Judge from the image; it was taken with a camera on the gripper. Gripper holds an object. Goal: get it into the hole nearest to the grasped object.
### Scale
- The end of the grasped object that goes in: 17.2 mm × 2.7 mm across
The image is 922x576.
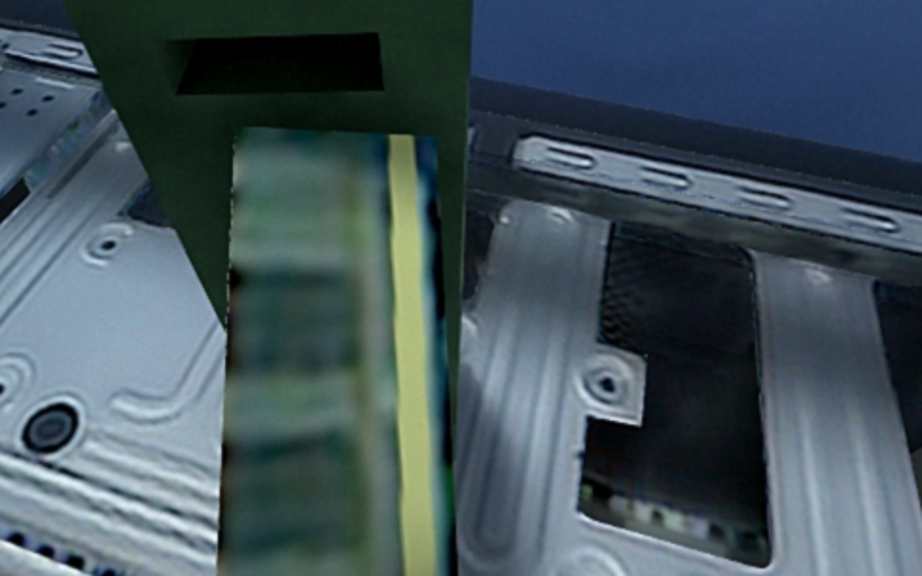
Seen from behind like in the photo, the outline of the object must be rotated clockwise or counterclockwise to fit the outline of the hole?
counterclockwise

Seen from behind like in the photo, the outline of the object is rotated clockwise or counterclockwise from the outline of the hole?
clockwise

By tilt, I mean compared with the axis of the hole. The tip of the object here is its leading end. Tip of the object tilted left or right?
Left

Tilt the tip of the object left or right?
Right

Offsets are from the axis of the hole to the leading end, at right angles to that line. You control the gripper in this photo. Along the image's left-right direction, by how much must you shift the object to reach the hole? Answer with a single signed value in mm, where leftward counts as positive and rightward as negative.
+7.0 mm

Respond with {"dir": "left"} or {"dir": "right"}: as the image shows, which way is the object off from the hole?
{"dir": "right"}

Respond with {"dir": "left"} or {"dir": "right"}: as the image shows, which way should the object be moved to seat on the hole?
{"dir": "left"}

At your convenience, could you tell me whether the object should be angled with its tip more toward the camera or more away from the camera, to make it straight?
Away
